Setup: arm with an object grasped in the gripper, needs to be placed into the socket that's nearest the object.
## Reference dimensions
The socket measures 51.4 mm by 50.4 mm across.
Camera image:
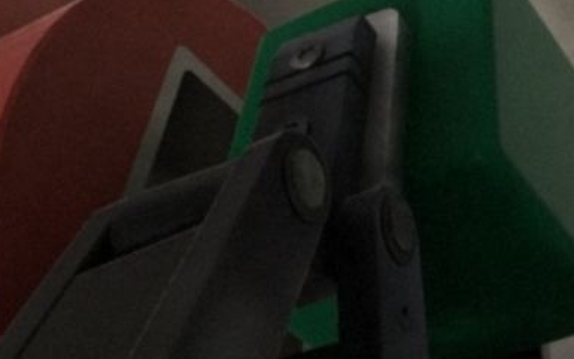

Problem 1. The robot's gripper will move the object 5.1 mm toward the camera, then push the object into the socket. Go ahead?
No. That move goes the wrong way. Move the object 5.1 mm away from the camera. Then guide it straight in.

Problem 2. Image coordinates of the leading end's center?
(311,205)

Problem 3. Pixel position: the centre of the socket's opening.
(236,237)

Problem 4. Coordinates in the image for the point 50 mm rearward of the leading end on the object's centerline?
(551,114)

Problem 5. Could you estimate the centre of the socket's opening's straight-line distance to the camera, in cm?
19.0 cm

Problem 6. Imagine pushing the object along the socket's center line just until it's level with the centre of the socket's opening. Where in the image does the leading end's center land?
(220,241)

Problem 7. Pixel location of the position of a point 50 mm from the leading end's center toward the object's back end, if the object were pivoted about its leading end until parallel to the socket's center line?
(550,112)

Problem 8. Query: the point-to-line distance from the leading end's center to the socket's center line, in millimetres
5.1 mm
